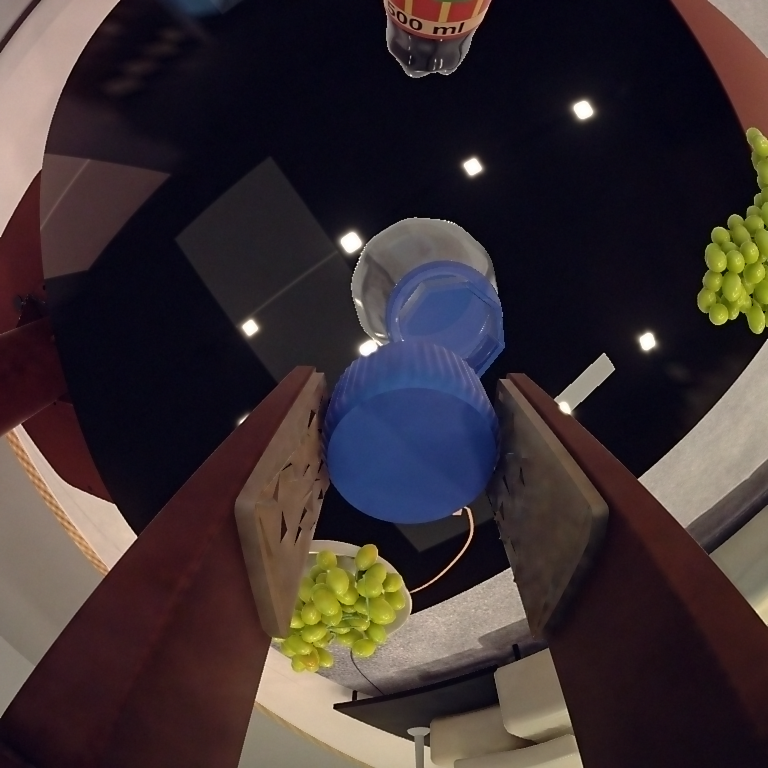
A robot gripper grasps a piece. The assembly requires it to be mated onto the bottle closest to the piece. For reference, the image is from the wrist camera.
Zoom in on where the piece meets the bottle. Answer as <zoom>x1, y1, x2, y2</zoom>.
<zoom>290, 220, 570, 500</zoom>
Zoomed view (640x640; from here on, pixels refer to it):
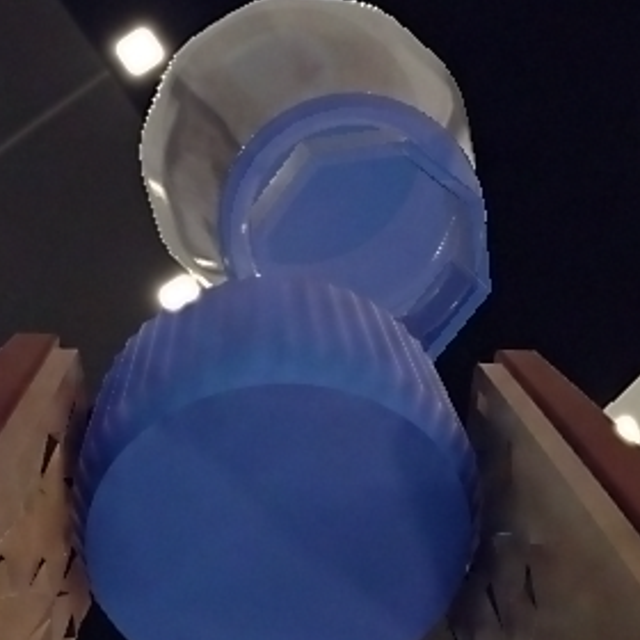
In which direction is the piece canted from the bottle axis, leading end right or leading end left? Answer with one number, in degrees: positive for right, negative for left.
1
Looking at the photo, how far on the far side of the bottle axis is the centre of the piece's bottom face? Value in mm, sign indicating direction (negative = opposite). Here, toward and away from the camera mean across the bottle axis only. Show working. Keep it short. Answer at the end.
Leading end at (271, 444), bottle at (375, 262)
Gap along the axis ≈ 17.0 mm
Pushed straight on, it lands at (264, 372)
Its miss has a component of 73.3 px to the far side
Scale that way ≈ 9.41 px/mm
Offset = 73.3 / 9.41 = 7.8 mm
So: 7.8
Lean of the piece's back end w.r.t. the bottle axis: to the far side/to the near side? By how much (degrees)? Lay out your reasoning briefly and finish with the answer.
Leading end at (271, 444)
10 mm back along its center line: (276, 510)
If it were straight, that would be at (276, 503)
The difference has a component of 7.4 px to the far side
At about 11.61 px/mm, that's 7.4 / 11.61 = 0.6 mm
Its back end leans asin(0.6 / 10) = 3° that way, so its leading end points to the near side
So: 3° to the far side
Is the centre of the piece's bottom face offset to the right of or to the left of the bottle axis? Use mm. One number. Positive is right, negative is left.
-14.0
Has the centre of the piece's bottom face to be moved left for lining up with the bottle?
No
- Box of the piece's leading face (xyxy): [93, 275, 447, 583]
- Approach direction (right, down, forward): [0.02, -0.36, 0.93]
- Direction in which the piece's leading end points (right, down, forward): [0.02, -0.43, 0.90]
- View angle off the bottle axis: 17°
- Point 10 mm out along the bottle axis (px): (392, 289)
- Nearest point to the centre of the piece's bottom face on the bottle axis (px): (407, 313)
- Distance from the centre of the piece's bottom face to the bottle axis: 16.0 mm
